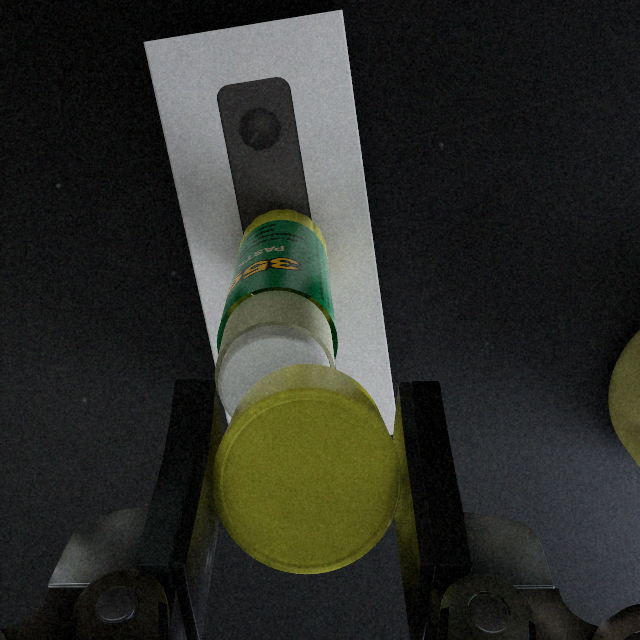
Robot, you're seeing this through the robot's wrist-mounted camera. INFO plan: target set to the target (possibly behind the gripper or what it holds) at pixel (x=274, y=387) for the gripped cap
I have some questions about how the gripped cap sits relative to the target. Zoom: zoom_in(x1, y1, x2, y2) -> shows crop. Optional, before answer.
zoom_in(90, 250, 480, 640)
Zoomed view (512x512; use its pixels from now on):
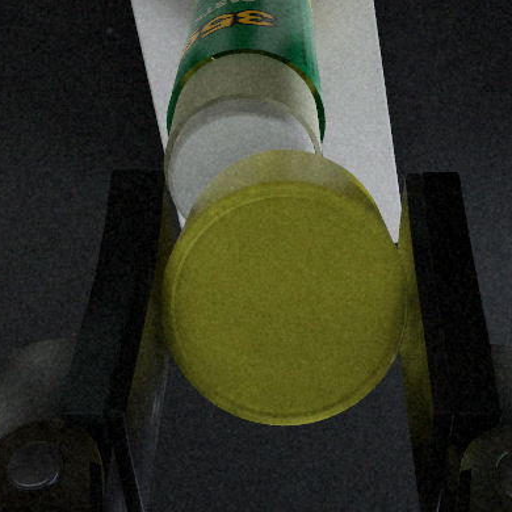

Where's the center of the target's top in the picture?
(242, 180)

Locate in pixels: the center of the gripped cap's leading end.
(284, 250)

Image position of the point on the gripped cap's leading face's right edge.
(387, 252)

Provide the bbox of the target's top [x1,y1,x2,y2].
[166, 110, 318, 247]

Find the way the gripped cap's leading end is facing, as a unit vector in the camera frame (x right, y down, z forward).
[-0.02, -0.07, 1.00]

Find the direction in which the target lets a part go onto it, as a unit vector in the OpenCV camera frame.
[-0.03, -0.35, 0.94]

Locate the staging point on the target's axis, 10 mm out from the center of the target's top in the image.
(240, 208)

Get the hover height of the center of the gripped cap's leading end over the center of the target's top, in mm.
20

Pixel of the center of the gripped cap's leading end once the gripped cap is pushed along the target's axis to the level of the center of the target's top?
(283, 191)

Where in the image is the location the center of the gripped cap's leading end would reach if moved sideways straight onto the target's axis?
(239, 238)

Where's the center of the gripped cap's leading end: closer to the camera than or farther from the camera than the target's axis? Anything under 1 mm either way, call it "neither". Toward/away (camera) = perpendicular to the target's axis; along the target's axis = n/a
farther

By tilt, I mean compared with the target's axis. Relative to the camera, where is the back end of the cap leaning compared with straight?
Toward the camera
